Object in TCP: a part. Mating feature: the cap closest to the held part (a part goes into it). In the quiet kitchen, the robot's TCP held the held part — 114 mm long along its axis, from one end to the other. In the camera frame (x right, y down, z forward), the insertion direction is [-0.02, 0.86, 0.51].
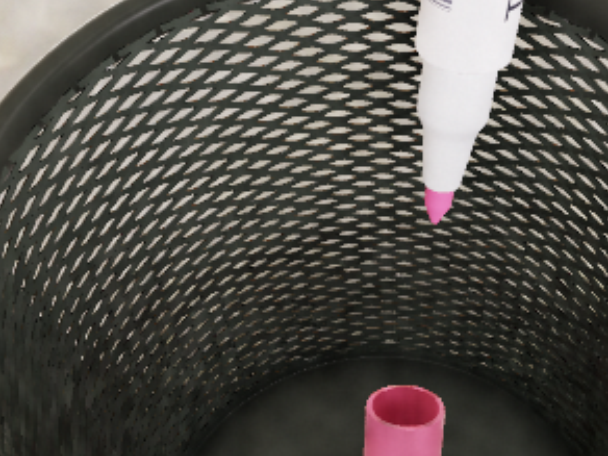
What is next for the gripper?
Tilt the part's back end 4.0° to the left and 11.2° away from the viewer, pivoting on its leading end. Move the part 2.0 mm to the left. Then guide it straight in.
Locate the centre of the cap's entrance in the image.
(405, 406)
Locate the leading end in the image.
(434, 221)
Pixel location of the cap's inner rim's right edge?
(439, 409)
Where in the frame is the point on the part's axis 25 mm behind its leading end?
(464, 43)
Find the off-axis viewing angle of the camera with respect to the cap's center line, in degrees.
54.9°
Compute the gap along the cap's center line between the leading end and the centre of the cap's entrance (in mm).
27.5 mm
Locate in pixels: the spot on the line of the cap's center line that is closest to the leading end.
(417, 225)
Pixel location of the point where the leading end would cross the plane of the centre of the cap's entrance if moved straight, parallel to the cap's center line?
(420, 401)
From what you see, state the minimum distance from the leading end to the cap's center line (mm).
2.5 mm
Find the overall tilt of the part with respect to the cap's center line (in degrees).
11.9°
